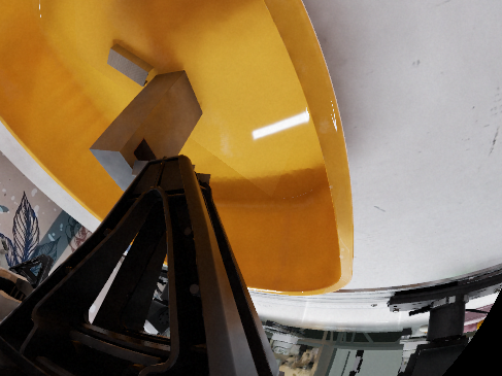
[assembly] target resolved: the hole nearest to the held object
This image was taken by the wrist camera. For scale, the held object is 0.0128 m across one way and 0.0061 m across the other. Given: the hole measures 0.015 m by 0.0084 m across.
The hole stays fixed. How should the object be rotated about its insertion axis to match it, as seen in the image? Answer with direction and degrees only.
clockwise 25 degrees

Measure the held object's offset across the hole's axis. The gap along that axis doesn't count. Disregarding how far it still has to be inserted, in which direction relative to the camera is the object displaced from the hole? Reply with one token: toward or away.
toward

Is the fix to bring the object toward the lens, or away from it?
Away from the lens, 2.7 mm.

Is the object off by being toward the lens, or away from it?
Toward the lens, 2.7 mm.

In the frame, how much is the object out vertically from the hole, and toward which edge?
5.7 mm, toward the bottom edge

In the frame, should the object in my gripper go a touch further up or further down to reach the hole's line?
up
